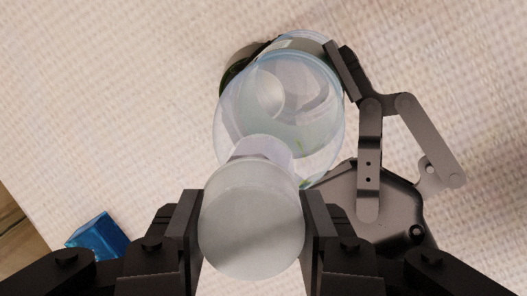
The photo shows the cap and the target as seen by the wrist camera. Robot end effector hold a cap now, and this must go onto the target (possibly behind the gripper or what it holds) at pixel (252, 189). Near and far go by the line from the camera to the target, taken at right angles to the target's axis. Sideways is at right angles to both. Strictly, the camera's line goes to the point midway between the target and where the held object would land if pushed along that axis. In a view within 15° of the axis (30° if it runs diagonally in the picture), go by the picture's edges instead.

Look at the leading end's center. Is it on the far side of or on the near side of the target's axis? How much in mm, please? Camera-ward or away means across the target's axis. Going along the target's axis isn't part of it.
far side, 3 mm

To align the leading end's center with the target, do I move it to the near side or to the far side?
near side

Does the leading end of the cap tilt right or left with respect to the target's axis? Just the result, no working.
left

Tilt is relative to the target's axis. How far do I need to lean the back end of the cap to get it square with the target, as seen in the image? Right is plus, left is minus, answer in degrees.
-9°

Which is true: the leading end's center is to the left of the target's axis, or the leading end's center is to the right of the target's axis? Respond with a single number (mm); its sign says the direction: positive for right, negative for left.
2

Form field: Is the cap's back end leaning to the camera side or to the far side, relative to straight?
The back end leans 7° to the camera side.

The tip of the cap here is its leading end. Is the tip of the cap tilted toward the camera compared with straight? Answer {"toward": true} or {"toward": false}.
{"toward": false}
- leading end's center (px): [251, 204]
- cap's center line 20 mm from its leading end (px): [251, 232]
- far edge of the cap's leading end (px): [235, 247]
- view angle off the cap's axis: 24°
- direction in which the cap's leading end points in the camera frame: [-0.02, -0.30, 0.95]
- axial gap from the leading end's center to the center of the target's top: 5 mm
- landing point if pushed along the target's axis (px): [254, 198]
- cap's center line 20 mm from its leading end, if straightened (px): [239, 236]
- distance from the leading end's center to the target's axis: 4 mm
